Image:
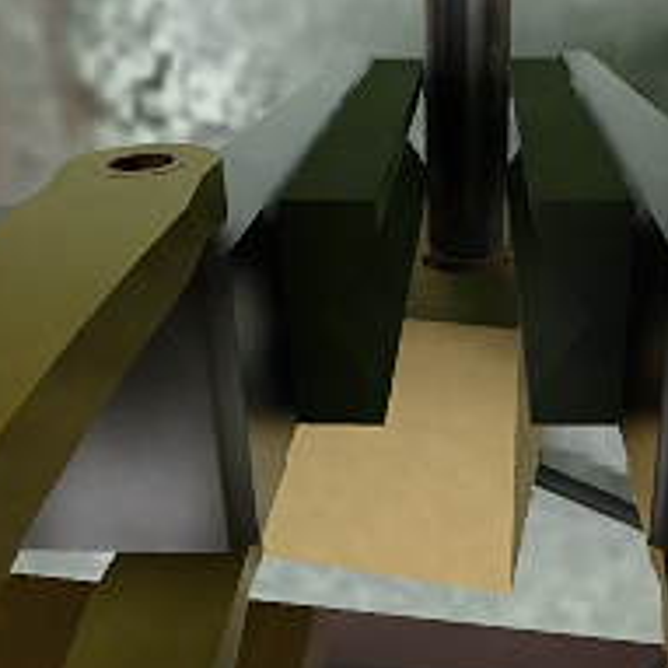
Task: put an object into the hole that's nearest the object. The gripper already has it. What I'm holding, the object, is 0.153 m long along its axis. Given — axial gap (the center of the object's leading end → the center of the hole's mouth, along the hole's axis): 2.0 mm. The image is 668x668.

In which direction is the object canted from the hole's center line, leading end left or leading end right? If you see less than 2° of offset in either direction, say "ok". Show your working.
Leading end at (466, 252)
30 mm back along its center line: (467, 64)
If it were straight, that would be at (467, 61)
The difference has a component of 0.9 px left
At about 6.86 px/mm, that's 0.9 / 6.86 = 0.1 mm
Its back end leans asin(0.1 / 30) = 0° that way
Answer: ok
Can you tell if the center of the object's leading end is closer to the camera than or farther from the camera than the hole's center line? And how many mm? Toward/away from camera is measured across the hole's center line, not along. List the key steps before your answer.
Leading end at (466, 252), hole at (465, 260)
Gap along the axis ≈ 2.0 mm
Pushed straight in, it lands at (466, 263)
Its miss has a component of 3.6 px closer to the camera
Scale that way ≈ 2.35 px/mm
Offset = 3.6 / 2.35 = 1.5 mm
Answer: closer, 1.5 mm
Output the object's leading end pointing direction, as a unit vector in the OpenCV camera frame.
[0.00, 0.91, 0.41]
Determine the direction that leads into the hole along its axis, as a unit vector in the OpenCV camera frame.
[0.00, 0.94, 0.35]
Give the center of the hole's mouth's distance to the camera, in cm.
13.7 cm
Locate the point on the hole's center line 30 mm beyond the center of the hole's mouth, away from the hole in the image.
(467, 73)
